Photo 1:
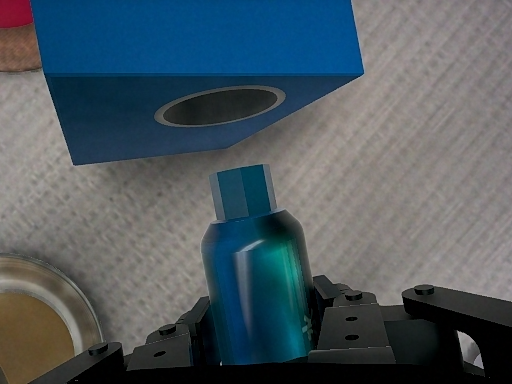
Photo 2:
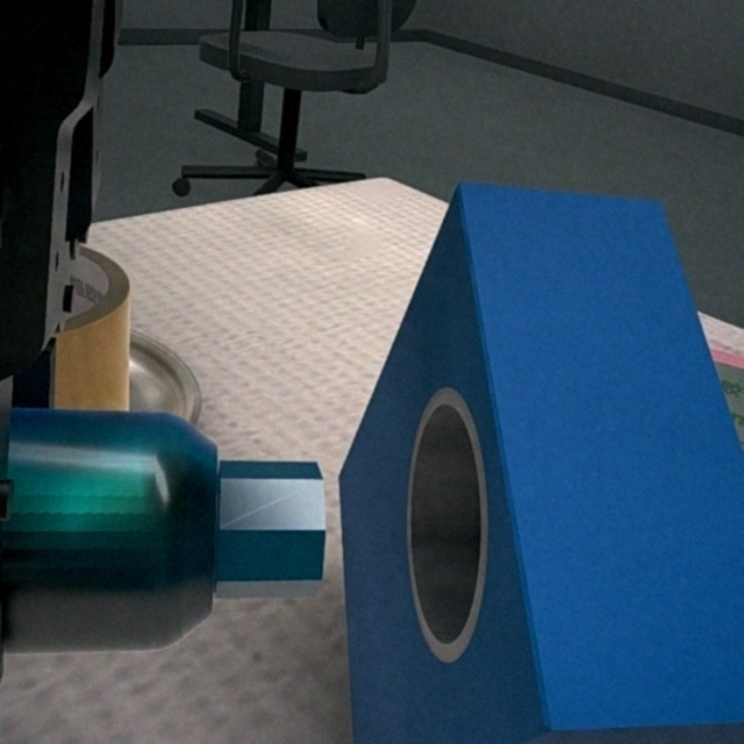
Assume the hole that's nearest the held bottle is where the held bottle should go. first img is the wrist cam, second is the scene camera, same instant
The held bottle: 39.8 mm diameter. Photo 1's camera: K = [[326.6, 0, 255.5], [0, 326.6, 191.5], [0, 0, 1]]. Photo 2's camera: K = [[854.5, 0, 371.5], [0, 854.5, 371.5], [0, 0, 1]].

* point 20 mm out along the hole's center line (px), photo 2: (334, 519)
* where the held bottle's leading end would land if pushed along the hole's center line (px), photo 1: (227, 108)
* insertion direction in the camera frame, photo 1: [-0.18, -0.98, 0.00]
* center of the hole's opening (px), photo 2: (441, 521)
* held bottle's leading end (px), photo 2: (316, 528)
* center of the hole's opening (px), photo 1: (221, 109)
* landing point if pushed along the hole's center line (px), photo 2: (444, 529)

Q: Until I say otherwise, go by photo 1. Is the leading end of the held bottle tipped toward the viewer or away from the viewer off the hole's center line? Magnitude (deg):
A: toward, 0.5 degrees
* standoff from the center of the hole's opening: 24 mm
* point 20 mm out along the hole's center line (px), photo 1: (231, 161)
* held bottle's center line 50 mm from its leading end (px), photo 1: (263, 298)

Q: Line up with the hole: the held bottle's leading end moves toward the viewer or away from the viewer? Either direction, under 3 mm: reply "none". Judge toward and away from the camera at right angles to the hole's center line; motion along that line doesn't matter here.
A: none
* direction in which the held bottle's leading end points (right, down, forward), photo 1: [-0.18, -0.98, -0.01]
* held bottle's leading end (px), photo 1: (239, 169)

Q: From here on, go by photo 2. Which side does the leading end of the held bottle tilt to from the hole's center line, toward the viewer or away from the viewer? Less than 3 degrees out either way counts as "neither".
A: neither
